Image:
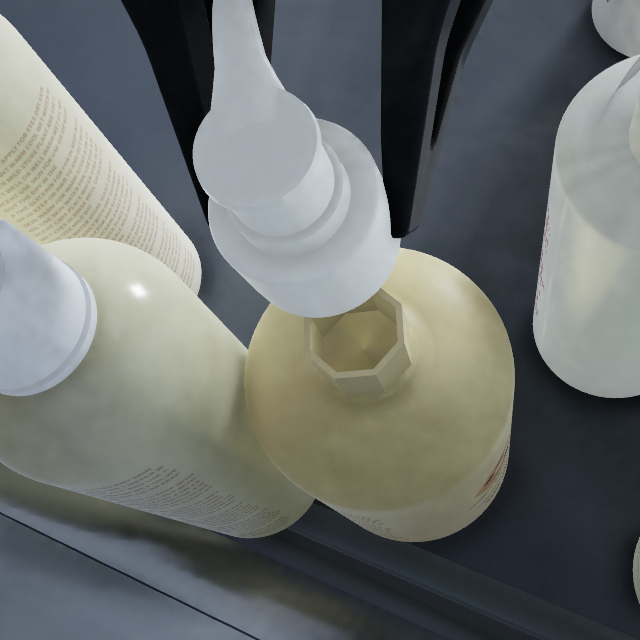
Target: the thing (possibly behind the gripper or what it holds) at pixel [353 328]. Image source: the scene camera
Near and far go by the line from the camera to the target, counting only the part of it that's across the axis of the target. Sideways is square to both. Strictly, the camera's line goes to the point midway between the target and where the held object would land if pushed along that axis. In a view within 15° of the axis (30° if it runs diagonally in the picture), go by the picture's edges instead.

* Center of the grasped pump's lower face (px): x=320, y=239
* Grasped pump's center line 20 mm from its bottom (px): x=291, y=199
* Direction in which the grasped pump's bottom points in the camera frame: [0.23, 0.22, 0.95]
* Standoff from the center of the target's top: 36.5 mm
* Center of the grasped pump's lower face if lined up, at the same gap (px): x=320, y=262
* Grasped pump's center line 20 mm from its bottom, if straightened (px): x=295, y=185
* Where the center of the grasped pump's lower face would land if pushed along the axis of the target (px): x=353, y=308
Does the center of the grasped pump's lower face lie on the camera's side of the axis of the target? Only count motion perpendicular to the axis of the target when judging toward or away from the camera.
No
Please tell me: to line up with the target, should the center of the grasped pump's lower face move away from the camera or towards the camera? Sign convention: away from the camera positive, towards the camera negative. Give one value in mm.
-4.3
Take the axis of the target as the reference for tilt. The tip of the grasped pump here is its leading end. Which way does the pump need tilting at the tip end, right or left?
Left
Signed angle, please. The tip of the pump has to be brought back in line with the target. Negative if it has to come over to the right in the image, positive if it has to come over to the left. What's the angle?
4°
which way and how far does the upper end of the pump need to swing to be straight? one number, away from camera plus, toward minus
+5°
